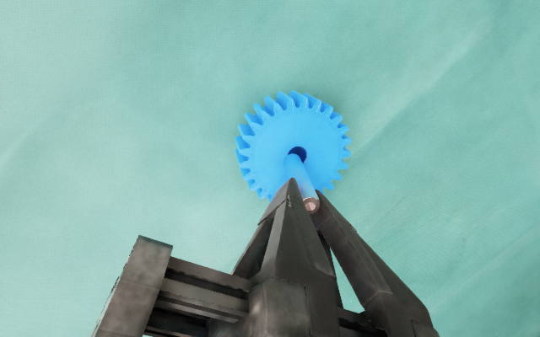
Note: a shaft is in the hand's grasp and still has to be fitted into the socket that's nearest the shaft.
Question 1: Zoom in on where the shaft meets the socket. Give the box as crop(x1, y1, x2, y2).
crop(240, 110, 340, 210)
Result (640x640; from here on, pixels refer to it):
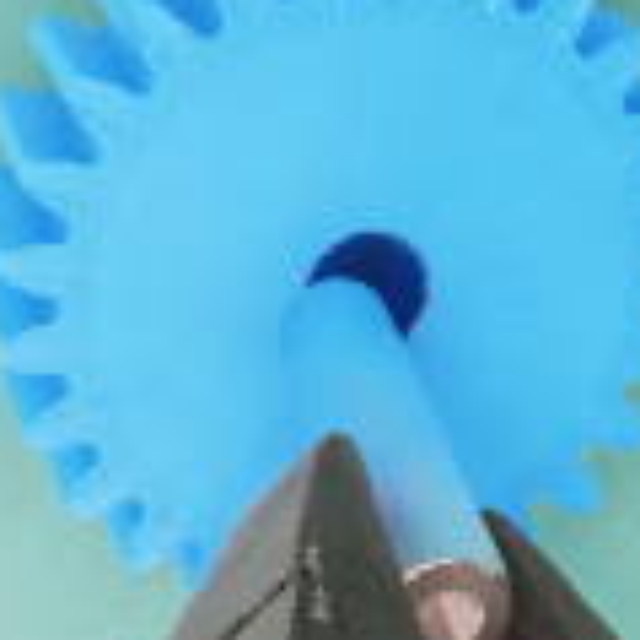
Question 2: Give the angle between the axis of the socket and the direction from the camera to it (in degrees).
27°
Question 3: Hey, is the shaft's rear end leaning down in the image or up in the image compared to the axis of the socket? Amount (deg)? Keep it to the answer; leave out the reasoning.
Down, 7°
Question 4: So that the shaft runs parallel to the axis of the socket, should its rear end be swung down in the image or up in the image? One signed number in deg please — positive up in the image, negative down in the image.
7
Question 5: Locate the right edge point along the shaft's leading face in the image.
(387, 325)
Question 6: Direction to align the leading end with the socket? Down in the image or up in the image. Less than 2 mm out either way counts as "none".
none
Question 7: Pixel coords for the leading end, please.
(332, 327)
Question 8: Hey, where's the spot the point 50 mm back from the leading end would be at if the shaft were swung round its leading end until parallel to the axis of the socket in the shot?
(497, 547)
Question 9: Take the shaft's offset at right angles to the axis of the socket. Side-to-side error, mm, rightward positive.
-5.9 mm
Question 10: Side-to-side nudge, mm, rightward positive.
5.9 mm
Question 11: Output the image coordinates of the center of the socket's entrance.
(368, 295)
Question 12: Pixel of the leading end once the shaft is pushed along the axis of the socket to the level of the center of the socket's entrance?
(316, 307)
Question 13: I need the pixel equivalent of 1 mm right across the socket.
8.9
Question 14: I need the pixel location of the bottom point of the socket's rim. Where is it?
(366, 354)
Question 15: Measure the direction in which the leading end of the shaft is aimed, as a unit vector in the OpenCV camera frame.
[-0.13, -0.50, 0.86]
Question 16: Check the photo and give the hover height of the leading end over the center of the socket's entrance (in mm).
6.2 mm
